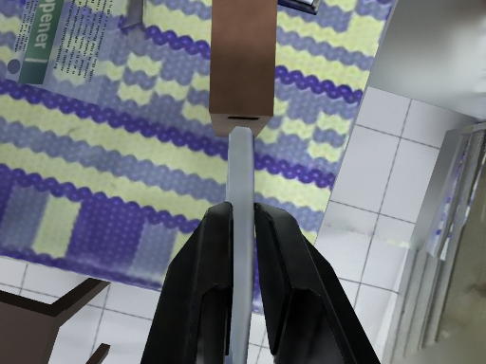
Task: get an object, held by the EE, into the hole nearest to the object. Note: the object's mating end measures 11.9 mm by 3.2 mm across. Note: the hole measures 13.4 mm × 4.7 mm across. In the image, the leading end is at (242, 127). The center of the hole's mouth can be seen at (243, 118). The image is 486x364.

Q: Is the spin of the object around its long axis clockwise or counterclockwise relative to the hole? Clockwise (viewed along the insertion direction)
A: Clockwise

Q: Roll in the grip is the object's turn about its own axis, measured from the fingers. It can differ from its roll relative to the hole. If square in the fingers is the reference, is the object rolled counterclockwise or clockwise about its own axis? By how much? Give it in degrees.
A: Clockwise, 11°

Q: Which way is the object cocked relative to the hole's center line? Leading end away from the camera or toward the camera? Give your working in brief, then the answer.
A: Leading end at (242, 127)
50 mm back along its center line: (238, 245)
If it were straight, that would be at (238, 242)
The difference has a component of 3.9 px toward the camera
At about 0.66 px/mm, that's 3.9 / 0.66 = 5.9 mm
Its back end leans asin(5.9 / 50) = 7° that way, so its leading end points away from the camera
So: Away

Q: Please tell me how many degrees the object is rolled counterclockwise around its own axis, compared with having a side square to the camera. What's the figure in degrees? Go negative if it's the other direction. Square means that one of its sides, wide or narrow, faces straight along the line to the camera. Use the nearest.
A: -15

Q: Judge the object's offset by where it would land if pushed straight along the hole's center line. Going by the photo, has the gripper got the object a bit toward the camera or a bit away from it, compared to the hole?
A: A bit away from the camera, 3.4 mm.

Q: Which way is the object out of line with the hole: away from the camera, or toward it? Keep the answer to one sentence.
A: It is out of line away from the camera.

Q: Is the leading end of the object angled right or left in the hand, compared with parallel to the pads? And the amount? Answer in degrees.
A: 0°
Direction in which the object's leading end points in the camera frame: [0.03, -1.00, 0.09]
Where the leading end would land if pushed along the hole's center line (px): (242, 120)
